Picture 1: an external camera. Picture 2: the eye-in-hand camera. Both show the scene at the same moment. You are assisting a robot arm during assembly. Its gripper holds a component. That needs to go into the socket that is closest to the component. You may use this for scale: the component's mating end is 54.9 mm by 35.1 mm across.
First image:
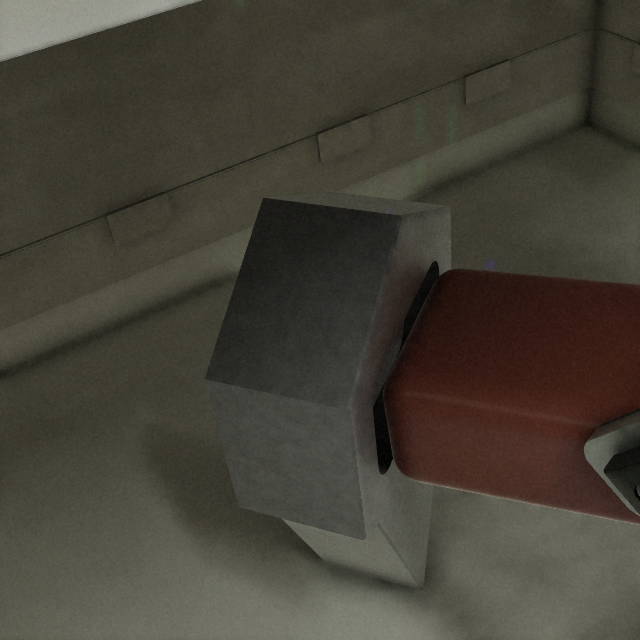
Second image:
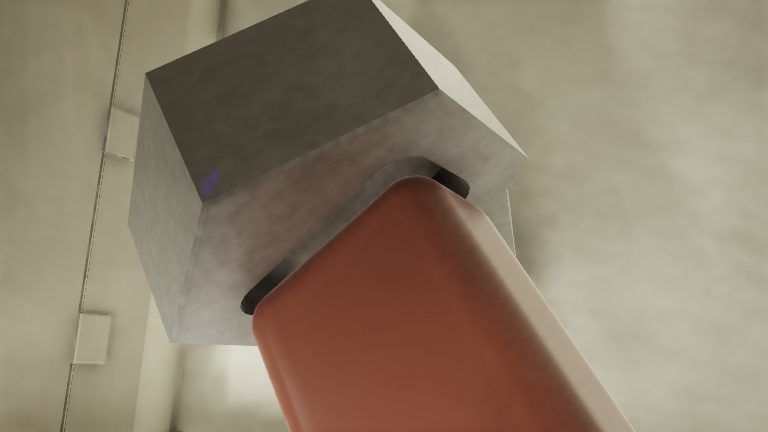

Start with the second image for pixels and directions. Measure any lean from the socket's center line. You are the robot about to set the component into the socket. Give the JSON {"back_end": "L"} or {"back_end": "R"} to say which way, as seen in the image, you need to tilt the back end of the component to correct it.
{"back_end": "R"}
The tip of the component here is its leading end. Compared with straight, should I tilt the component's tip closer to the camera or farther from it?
Closer to the camera.
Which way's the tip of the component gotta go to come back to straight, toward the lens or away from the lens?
Toward
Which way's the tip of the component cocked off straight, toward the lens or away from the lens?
Away
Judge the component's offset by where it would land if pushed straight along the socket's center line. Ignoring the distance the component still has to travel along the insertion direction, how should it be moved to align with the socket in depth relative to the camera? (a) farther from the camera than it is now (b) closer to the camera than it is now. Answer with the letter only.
b
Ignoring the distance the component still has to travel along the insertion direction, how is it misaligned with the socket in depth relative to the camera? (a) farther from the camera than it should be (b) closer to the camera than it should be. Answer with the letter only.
a
